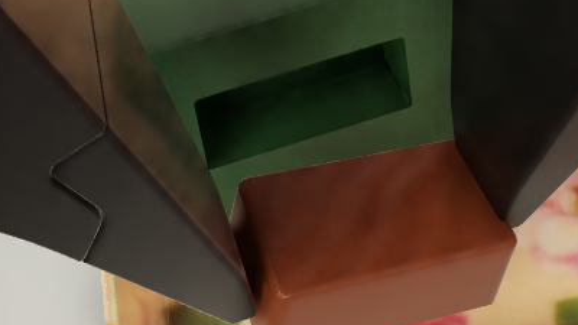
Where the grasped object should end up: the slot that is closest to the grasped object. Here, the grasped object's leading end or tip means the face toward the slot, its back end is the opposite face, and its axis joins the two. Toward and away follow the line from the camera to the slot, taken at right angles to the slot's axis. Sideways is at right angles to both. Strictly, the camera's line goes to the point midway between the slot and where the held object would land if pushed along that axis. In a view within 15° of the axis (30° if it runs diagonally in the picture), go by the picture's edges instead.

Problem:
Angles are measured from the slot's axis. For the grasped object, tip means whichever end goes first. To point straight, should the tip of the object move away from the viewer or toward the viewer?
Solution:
away
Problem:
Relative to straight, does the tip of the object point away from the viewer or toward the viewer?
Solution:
toward
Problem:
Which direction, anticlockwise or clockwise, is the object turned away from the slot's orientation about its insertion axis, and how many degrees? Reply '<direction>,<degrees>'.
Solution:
clockwise,12
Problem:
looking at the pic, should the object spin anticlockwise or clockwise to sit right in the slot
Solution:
anticlockwise
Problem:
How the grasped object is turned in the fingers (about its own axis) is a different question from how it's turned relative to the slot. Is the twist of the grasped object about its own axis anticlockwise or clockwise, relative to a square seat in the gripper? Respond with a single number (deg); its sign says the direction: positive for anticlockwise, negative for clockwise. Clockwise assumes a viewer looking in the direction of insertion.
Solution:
-13
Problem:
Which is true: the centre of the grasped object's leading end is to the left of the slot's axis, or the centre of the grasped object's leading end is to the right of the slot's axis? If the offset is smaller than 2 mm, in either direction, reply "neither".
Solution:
neither
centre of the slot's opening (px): (305, 104)
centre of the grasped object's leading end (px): (340, 181)
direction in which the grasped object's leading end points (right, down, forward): [-0.28, -0.76, 0.59]
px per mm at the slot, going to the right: 6.1
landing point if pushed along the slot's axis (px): (305, 103)
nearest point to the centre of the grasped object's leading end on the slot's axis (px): (341, 182)
